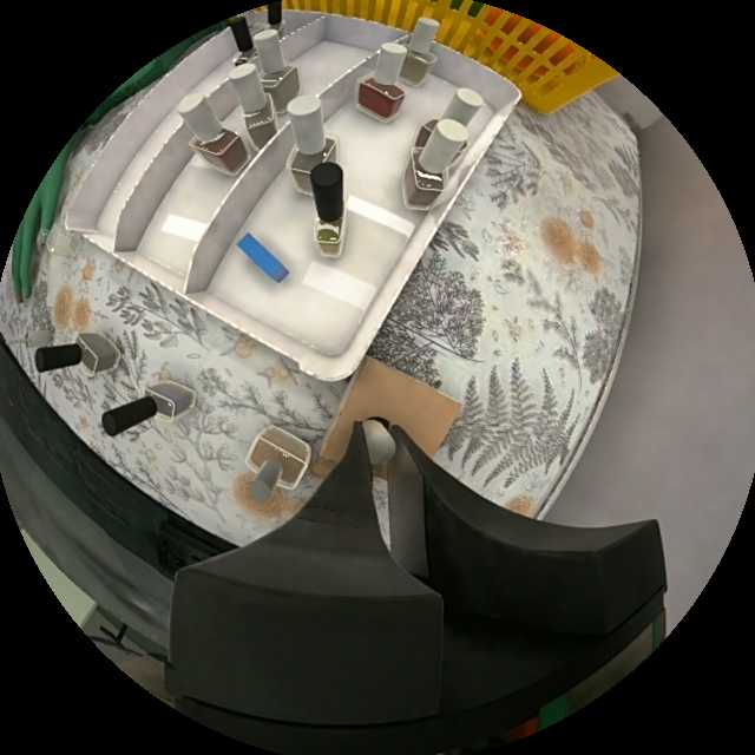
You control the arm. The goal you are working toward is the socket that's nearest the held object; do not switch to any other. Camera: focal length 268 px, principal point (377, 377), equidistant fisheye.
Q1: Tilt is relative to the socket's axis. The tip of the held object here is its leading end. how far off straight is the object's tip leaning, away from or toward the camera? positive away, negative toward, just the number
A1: +8°

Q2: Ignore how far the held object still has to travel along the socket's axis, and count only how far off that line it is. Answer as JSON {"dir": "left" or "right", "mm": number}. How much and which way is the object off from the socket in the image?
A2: {"dir": "left", "mm": 2}

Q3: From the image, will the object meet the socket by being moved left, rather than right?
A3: No

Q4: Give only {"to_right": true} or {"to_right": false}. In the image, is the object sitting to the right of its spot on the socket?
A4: {"to_right": false}

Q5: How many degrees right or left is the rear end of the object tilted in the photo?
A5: 3° right.

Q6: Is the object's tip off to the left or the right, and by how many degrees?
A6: The left, 3°

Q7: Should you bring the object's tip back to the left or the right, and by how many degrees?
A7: The right, 3°

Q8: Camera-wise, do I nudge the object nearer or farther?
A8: farther
